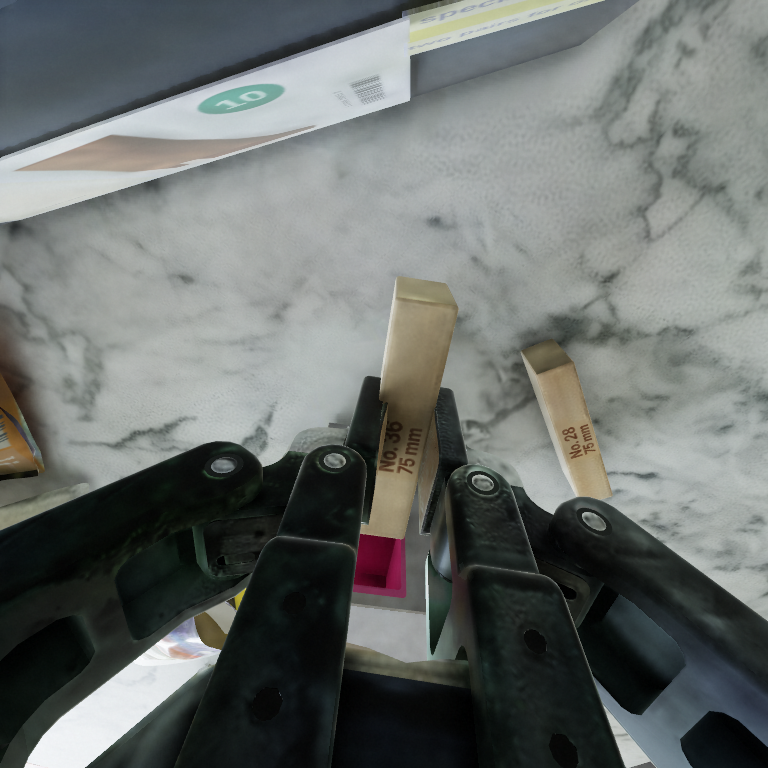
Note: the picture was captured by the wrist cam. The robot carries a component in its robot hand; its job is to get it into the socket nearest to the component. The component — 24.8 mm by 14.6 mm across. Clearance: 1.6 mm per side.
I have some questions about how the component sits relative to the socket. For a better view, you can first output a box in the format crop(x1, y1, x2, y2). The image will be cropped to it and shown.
crop(200, 338, 630, 768)
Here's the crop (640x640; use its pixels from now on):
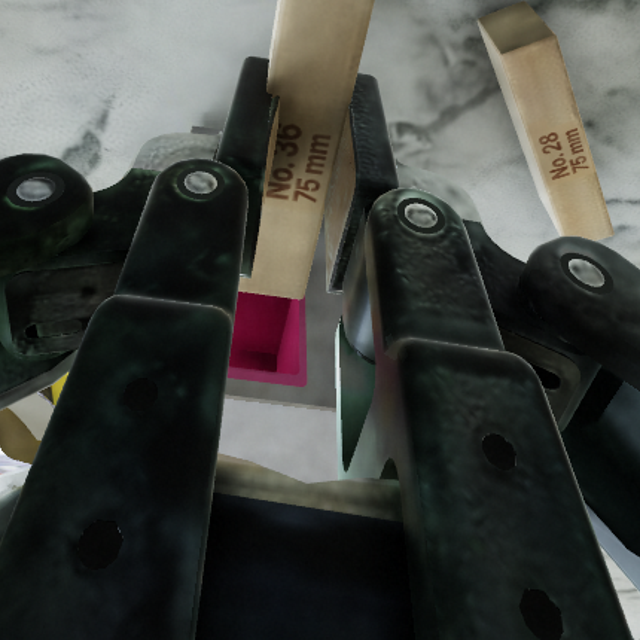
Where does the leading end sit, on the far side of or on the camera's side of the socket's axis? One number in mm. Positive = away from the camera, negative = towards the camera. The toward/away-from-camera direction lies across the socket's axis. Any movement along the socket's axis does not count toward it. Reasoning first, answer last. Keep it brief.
Leading end at [271, 253], socket at [261, 313]
Gap along the axis ≈ 13.8 mm
Pushed straight in, it lands at [262, 294]
Its miss has a component of 18.7 px away from the camera
Scale that way ≈ 3.56 px/mm
Offset = 18.7 / 3.56 = 5.3 mm
Final answer: 5.3
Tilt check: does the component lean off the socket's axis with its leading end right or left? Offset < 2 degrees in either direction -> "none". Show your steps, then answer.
Leading end at [271, 253]
50 mm back along its center line: [309, 58]
If it were straight, that would be at [312, 62]
The difference has a component of 4.4 px left
At about 5.36 px/mm, that's 4.4 / 5.36 = 0.8 mm
Its tail end leans asin(0.8 / 50) = 1° that way, so its leading end points right
Final answer: none
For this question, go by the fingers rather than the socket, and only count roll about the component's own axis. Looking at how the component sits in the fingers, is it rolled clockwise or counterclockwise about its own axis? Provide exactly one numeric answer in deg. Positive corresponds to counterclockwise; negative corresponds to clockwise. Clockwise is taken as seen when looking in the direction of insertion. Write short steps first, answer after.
Across its leading end, its midline runs from [239, 248] to [303, 257]
Square in the fingers, that would run from [240, 248] to [303, 258]
So it's rolled about 1° counterclockwise
Final answer: 1
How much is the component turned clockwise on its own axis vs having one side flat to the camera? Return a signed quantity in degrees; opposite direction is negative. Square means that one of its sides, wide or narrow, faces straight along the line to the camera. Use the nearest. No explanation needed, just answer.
-6
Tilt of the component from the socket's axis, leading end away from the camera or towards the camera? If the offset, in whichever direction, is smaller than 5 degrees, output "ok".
ok
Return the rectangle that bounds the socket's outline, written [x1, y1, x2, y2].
[216, 261, 299, 375]
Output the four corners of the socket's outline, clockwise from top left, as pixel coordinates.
[229, 261], [298, 270], [299, 375], [216, 365]
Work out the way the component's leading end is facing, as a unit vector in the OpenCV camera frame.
[-0.14, 0.88, 0.45]
